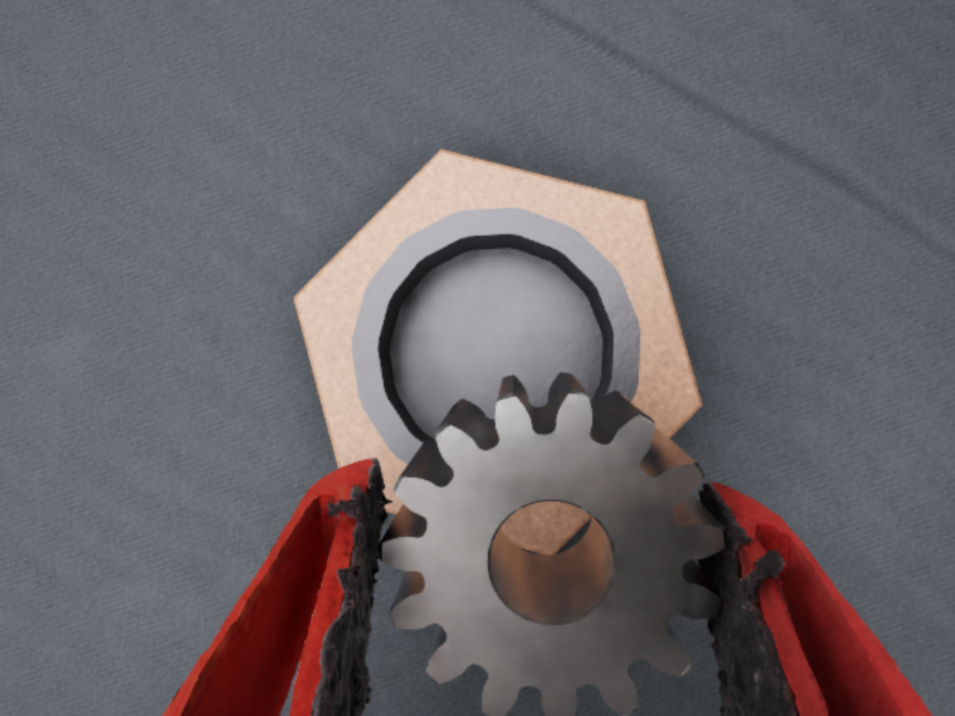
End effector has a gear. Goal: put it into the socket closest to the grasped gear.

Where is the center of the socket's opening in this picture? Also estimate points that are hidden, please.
x=495, y=350
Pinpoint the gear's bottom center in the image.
x=544, y=507
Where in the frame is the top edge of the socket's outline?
x=495, y=233
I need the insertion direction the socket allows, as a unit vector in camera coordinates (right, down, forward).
[0.03, 0.03, 1.00]
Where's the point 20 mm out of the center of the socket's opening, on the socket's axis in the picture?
x=495, y=345
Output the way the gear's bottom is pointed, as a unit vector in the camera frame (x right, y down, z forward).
[0.06, -0.06, 1.00]
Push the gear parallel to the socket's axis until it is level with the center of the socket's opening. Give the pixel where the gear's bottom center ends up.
x=536, y=485
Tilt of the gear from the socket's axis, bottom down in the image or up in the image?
up
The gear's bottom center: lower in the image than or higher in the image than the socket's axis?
lower
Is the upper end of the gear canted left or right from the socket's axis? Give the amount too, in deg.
left, 1°
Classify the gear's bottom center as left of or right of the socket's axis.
right
